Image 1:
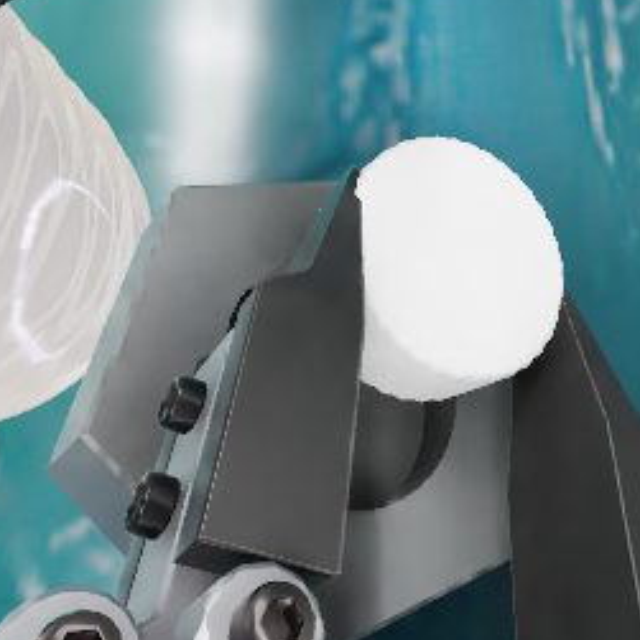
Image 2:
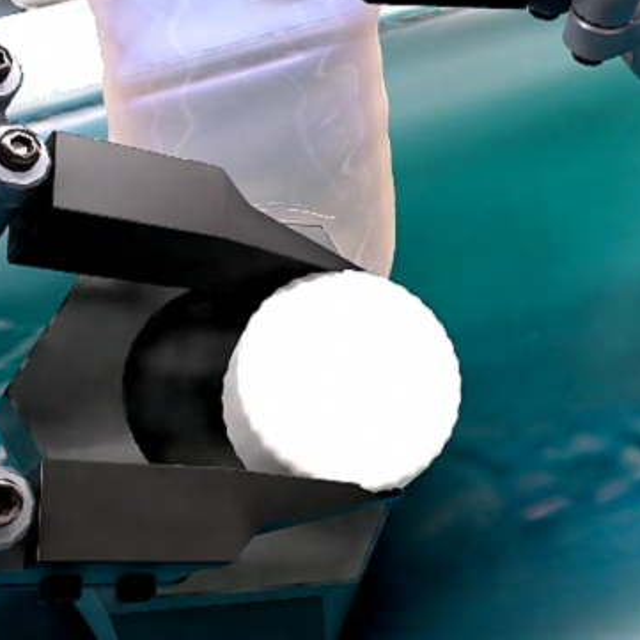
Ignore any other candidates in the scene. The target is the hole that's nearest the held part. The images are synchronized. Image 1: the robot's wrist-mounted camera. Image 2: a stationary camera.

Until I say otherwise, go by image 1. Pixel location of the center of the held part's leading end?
(413, 280)
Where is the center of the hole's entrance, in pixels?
(349, 370)
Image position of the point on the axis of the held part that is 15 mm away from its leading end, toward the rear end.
(467, 249)
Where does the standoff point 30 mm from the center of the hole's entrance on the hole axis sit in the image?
(468, 288)
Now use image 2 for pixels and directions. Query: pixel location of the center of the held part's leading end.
(331, 402)
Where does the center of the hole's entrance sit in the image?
(237, 391)
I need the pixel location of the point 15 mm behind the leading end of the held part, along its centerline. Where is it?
(353, 374)
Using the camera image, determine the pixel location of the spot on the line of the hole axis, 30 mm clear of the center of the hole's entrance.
(298, 333)
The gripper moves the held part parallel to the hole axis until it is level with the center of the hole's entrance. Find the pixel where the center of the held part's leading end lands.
(313, 415)
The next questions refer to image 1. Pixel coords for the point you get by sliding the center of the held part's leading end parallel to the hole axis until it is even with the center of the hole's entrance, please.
(385, 301)
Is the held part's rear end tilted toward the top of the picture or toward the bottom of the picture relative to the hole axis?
Down
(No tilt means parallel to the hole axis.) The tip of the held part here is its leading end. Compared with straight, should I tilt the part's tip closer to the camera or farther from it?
Closer to the camera.
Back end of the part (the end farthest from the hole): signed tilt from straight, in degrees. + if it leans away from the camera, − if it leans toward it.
-7°
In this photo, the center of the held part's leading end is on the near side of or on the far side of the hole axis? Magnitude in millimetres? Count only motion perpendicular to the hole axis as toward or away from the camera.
Far side, 13.1 mm
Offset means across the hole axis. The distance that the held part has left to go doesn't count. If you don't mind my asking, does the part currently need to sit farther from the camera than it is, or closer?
closer
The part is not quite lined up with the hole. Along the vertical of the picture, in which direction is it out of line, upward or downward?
Upward
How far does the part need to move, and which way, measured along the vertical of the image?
5.3 mm toward the bottom
